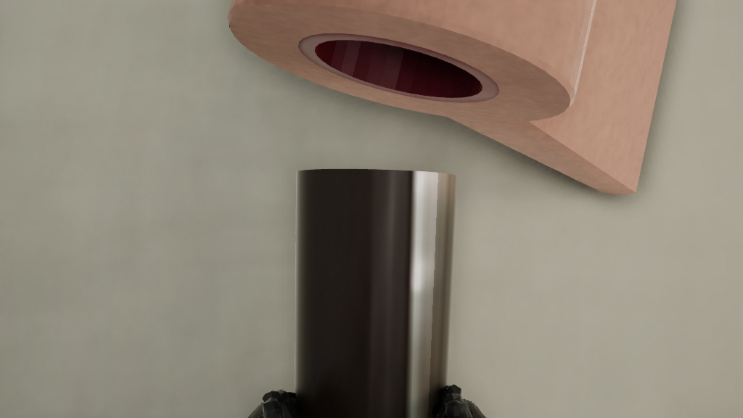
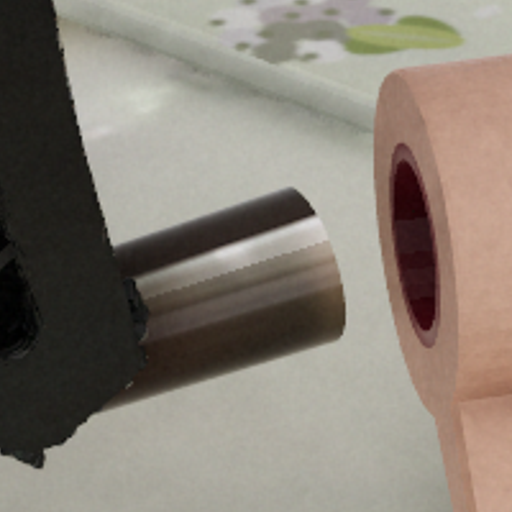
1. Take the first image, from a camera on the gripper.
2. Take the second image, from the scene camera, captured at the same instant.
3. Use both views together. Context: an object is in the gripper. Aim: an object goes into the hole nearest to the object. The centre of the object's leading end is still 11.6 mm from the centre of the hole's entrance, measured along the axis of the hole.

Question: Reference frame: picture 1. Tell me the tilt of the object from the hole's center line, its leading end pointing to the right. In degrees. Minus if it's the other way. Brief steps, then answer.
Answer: Leading end at [376, 174]
20 mm back along its center line: [371, 357]
If it were straight, that would be at [333, 354]
The difference has a component of 38.2 px to the right
At about 9.26 px/mm, that's 38.2 / 9.26 = 4.1 mm
Its tail end leans asin(4.1 / 20) = 12° that way, so its leading end points to the left
Final answer: -12

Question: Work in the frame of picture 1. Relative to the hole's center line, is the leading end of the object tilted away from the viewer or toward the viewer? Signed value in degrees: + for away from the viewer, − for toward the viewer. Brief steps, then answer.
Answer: If it were straight, the object would be seen about 83° from end-on
It's seen about 87° from end-on
Its tail end leans 87 - 83 = 4° away from the viewer, so its leading end points toward the viewer
Final answer: -4

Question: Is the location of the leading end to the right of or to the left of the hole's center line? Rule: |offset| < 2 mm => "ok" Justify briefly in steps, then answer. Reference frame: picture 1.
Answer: Leading end at [376, 174], hole at [398, 70]
Gap along the axis ≈ 11.6 mm
Pushed straight in, it lands at [400, 72]
Its miss has a component of 3.0 px to the right
Scale that way ≈ 9.08 px/mm
Offset = 3.0 / 9.08 = 0.3 mm
Final answer: ok
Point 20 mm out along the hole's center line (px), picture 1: [355, 247]
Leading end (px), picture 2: [310, 264]
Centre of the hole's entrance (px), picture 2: [414, 245]
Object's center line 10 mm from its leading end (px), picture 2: [225, 291]
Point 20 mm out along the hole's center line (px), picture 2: [233, 270]
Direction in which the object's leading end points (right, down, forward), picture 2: [0.88, -0.29, 0.38]
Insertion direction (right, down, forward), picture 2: [0.96, -0.13, 0.25]
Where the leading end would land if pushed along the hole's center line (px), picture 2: [415, 250]

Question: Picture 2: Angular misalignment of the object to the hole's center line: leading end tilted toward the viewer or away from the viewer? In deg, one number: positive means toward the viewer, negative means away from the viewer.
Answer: -8

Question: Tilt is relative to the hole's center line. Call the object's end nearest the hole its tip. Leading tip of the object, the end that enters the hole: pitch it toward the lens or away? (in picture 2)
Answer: Toward the lens
